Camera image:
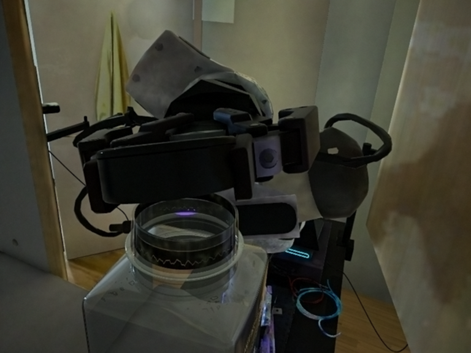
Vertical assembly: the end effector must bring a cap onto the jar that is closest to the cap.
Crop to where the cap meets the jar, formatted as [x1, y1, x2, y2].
[0, 90, 260, 350]
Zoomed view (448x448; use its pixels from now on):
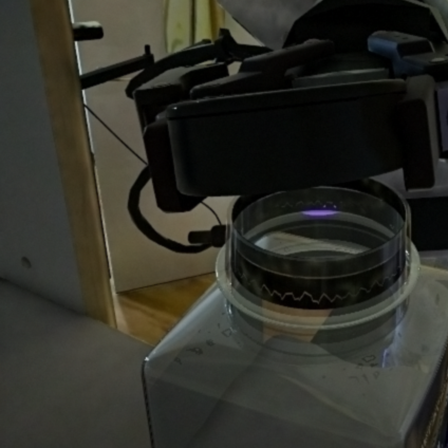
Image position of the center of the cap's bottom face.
(299, 173)
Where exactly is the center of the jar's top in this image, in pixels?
(320, 209)
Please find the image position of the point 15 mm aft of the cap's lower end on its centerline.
(291, 109)
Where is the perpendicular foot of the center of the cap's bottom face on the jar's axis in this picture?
(320, 148)
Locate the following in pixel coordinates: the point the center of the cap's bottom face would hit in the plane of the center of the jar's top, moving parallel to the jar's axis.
(300, 237)
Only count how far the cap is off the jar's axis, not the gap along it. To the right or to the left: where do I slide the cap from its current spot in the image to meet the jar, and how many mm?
To the right, 5.1 mm
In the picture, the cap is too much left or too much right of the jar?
Too much left
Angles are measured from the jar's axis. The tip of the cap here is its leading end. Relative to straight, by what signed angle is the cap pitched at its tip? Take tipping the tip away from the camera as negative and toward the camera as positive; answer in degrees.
+20°
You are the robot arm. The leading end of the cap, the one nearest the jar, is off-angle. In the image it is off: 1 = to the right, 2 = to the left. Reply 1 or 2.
1
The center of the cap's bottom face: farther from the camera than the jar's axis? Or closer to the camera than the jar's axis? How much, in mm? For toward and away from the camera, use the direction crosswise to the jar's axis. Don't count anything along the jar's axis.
Closer, 13.7 mm
